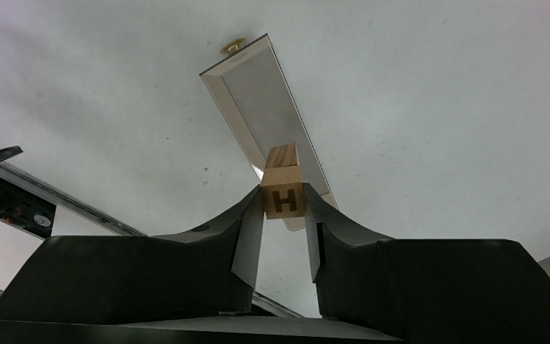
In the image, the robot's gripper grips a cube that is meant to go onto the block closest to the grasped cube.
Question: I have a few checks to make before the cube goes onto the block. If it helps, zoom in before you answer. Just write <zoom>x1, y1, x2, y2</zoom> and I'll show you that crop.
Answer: <zoom>250, 120, 350, 220</zoom>
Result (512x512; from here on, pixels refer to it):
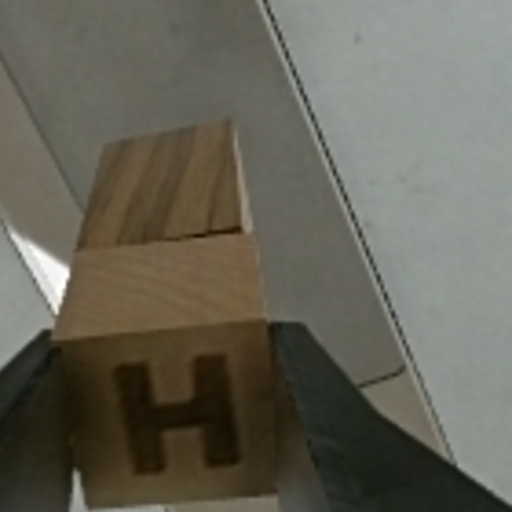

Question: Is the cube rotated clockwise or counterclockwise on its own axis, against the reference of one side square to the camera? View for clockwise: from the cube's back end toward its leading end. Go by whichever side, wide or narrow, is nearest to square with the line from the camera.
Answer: counterclockwise

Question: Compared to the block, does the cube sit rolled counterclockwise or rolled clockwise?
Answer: clockwise

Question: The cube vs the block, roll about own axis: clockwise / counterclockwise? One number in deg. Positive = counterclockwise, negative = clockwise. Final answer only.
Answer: -4

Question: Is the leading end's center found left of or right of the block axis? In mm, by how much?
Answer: right, 0.3 mm

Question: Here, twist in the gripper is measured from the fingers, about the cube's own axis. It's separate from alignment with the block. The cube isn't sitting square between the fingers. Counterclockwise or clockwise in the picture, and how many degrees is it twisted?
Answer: Counterclockwise, 6°

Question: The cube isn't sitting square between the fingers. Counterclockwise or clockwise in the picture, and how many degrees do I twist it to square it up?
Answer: Clockwise, 6°

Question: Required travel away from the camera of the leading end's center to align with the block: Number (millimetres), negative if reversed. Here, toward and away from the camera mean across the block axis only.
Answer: 1.6

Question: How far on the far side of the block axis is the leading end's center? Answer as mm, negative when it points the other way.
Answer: -1.6

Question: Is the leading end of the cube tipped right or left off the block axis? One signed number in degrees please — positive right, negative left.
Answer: 0
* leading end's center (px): (175, 320)
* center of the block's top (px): (173, 316)
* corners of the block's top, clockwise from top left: (70, 255), (243, 224), (272, 374), (110, 399)
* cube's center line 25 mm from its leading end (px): (171, 403)
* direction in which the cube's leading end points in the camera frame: [0.06, -0.43, 0.90]
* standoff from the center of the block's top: 4.2 mm
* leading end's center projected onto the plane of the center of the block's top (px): (175, 308)
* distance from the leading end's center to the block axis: 1.6 mm
